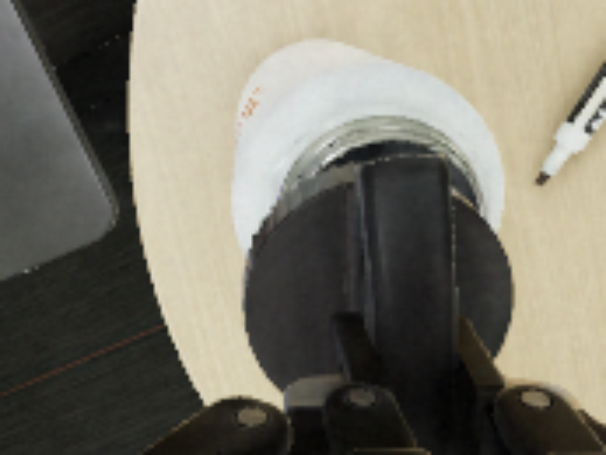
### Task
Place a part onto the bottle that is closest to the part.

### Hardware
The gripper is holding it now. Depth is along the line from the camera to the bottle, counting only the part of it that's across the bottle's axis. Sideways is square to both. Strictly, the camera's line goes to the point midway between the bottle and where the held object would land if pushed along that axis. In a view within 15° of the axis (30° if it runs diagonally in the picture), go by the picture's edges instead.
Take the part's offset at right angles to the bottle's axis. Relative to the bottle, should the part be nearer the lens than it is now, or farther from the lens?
Nearer
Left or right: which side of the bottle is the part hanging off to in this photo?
left
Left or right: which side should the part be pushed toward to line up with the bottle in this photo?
right
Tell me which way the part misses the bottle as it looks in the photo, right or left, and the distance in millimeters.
Left, 11.3 millimeters
